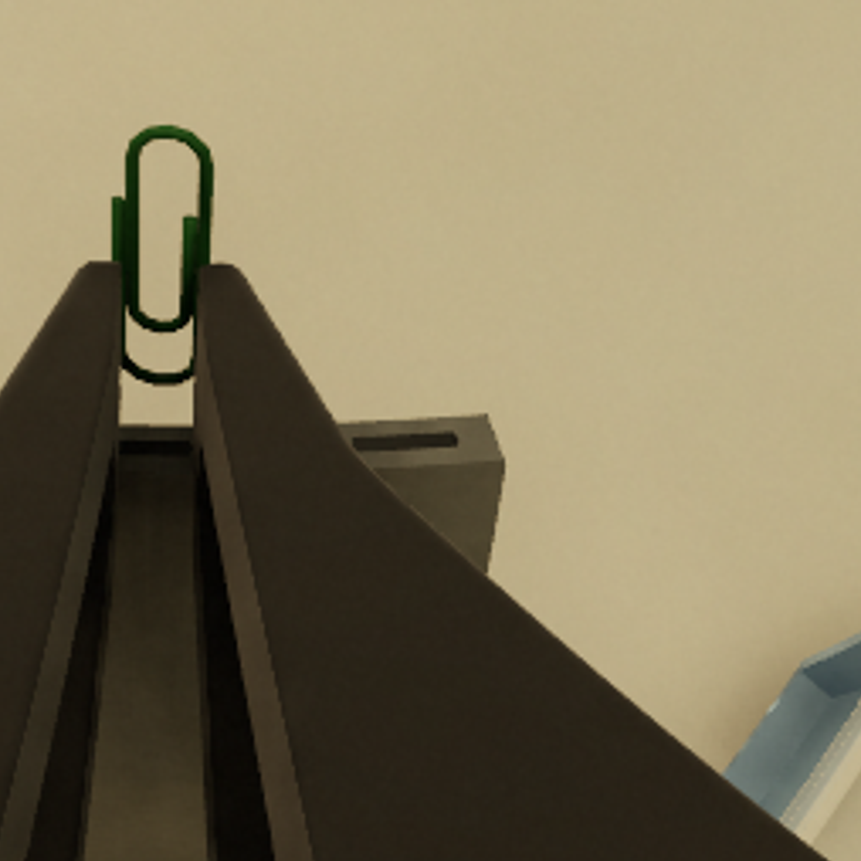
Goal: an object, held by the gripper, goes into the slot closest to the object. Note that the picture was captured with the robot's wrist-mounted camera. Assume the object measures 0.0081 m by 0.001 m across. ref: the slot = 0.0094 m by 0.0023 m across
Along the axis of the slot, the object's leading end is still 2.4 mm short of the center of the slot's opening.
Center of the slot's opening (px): [137, 447]
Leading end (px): [157, 384]
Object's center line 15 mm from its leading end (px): [160, 262]
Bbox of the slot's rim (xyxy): [81, 439, 193, 456]
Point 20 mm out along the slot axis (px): [138, 244]
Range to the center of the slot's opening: 11.7 cm
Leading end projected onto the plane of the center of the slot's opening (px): [157, 406]
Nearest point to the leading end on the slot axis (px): [137, 425]
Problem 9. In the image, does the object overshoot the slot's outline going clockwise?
Yes.
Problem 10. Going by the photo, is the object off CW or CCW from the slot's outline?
It's off 10.5° CW.
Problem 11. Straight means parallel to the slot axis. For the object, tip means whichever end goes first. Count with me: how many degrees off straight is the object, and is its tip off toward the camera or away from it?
14.8 degrees, away from the camera.
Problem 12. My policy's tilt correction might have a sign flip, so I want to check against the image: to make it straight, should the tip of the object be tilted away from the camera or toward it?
The tip should be tilted toward the camera.
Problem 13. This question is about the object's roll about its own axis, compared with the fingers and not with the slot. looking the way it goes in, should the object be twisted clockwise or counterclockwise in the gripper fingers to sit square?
counterclockwise
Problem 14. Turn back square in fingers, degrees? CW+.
-10.9°
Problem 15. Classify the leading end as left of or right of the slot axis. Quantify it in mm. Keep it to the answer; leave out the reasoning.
2 mm right
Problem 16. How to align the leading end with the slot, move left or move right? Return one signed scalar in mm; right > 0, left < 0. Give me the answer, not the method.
-2
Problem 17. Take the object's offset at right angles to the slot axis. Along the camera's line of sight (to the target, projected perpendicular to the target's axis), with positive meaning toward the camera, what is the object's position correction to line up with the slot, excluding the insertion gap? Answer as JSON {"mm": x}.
{"mm": 7}
